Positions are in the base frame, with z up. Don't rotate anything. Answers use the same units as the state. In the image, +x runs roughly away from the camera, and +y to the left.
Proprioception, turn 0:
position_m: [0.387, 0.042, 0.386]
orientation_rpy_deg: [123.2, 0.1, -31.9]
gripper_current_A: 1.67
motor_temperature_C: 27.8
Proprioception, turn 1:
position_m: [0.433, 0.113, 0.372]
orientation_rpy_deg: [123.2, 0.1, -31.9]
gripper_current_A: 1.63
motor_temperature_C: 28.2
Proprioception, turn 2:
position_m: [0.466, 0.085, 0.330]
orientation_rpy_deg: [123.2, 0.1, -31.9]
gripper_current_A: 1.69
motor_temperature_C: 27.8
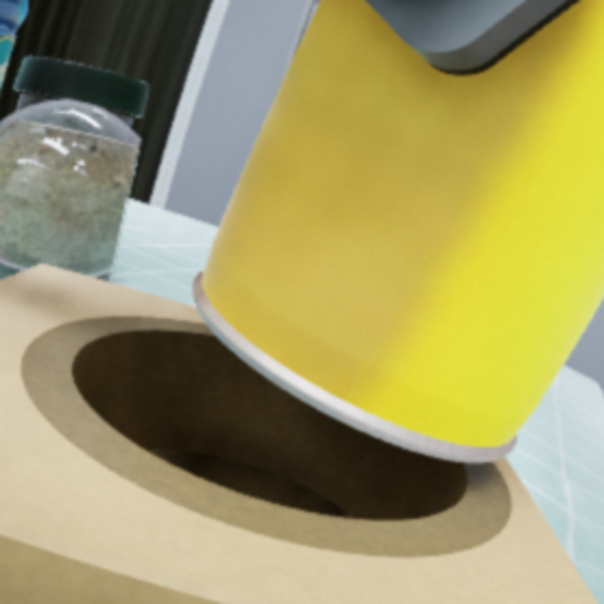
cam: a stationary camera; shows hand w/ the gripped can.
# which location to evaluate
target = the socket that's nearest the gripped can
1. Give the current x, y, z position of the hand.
[0.466, 0.085, 0.330]
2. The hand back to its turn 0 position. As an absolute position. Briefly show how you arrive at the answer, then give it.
Now at [0.466, 0.085, 0.330]
Move by [-0.079, -0.043, 0.056]
x: 0.466 - 0.079 = 0.387
y: 0.085 - 0.043 = 0.042
z: 0.330 + 0.056 = 0.386
So: [0.387, 0.042, 0.386]
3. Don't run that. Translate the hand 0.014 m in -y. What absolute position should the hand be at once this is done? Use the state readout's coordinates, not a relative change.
[0.466, 0.071, 0.330]
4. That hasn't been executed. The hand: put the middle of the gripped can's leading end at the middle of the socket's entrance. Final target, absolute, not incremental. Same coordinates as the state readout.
[0.458, 0.094, 0.322]
